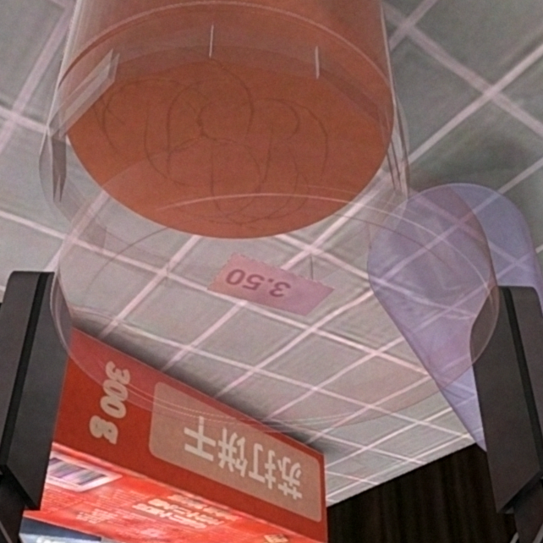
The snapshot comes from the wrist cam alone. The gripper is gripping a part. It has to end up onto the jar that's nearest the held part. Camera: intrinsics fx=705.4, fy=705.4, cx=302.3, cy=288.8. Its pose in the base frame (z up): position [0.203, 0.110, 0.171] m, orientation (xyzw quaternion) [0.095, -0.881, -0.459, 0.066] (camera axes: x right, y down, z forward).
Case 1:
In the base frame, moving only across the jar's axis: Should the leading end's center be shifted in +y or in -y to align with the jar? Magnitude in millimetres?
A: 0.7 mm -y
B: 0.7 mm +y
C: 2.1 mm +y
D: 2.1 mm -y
C

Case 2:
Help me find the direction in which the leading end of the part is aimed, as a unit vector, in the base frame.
[-0.01, 0.03, -1.00]

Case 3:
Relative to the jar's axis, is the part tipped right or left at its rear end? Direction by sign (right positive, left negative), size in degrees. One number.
0

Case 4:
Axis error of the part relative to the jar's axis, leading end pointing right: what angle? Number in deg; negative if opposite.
0

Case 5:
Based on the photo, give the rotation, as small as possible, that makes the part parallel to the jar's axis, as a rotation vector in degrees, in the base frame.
[-2, -1, 0]

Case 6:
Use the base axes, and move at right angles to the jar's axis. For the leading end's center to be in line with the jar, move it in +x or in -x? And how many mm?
10.0 mm +x

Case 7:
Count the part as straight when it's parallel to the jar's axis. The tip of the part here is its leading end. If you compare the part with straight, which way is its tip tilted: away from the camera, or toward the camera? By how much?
Away from the camera, 2 degrees

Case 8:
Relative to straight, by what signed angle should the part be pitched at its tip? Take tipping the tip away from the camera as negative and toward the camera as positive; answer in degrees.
+2°
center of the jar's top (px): (229, 199)
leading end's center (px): (277, 294)
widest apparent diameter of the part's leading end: 430 px
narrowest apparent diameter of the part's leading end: 259 px
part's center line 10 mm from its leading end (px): (277, 337)
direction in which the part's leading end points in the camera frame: [-0.02, -0.80, 0.59]
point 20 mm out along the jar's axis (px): (226, 273)
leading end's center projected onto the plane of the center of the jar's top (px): (276, 199)
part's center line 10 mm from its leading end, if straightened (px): (278, 338)
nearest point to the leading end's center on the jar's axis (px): (225, 295)
